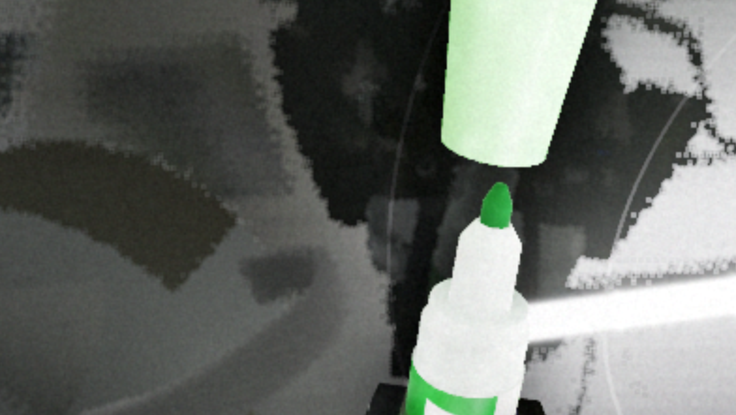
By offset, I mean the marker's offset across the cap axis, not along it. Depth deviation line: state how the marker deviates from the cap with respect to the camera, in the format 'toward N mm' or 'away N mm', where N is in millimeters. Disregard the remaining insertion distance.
toward 4 mm
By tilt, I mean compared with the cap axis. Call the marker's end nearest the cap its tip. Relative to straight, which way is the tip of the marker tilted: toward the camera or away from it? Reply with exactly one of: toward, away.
away
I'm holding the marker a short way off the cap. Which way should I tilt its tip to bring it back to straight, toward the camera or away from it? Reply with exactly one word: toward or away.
toward
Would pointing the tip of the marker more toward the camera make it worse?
No
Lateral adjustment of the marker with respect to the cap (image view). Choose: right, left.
Left
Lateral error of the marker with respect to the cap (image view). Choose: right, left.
Right
